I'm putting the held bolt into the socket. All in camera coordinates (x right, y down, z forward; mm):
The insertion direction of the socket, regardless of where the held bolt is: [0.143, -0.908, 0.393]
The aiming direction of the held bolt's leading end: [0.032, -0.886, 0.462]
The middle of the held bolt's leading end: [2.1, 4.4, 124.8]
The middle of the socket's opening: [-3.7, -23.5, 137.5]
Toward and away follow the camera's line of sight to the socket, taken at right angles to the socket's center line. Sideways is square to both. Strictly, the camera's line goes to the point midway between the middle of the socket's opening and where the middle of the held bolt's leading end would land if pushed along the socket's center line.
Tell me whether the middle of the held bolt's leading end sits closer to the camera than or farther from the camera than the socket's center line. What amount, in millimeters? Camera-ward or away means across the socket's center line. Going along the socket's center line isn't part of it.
1.3 mm closer
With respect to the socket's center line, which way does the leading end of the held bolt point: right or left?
Left
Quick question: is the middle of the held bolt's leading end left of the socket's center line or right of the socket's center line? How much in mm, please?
10.1 mm right
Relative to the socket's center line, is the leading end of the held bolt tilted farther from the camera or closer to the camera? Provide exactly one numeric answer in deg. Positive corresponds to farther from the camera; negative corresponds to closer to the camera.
+4.6
